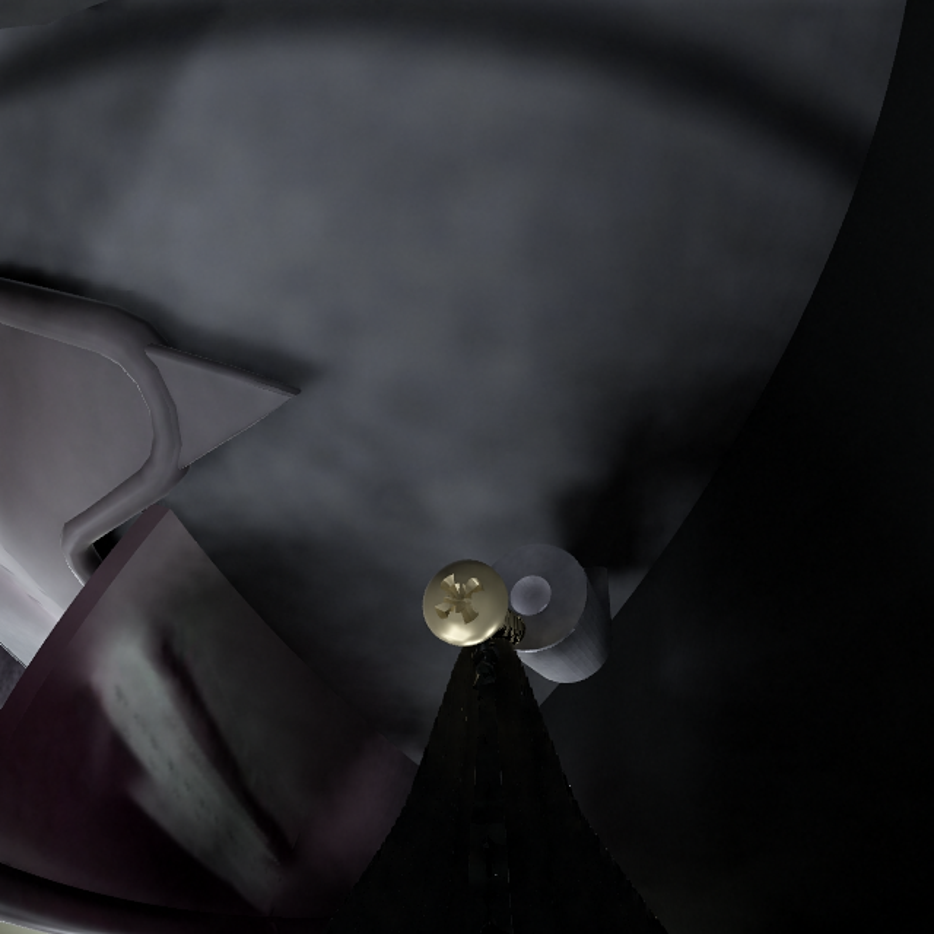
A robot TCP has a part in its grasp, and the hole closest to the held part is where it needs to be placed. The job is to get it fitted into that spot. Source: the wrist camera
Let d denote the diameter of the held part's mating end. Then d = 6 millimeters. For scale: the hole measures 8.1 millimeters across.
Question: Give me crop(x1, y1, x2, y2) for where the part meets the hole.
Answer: crop(400, 510, 580, 690)
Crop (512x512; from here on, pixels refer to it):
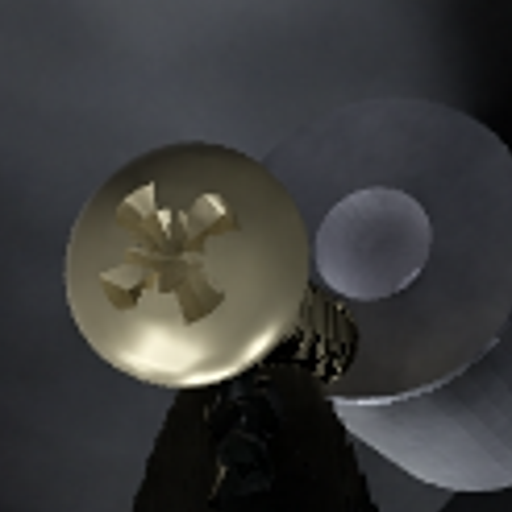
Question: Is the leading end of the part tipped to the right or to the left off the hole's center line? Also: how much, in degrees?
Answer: 4° left
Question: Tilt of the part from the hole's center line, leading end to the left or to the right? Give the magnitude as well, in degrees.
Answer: 4° left
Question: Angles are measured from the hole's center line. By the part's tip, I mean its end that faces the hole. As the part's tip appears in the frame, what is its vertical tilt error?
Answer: Tip tilted up
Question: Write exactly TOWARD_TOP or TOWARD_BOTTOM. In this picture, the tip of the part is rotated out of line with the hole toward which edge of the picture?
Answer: TOWARD_TOP
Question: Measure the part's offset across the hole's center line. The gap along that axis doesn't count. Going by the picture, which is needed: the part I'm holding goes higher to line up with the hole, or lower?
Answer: higher
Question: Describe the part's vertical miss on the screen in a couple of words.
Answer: Too far down
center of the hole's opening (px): [372, 242]
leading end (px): [314, 340]
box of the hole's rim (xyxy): [315, 188, 431, 299]
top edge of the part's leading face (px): [310, 296]
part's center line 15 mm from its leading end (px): [246, 300]
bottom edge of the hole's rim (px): [376, 299]
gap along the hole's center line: 2.2 mm
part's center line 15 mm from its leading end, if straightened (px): [227, 266]
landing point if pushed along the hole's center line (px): [324, 349]
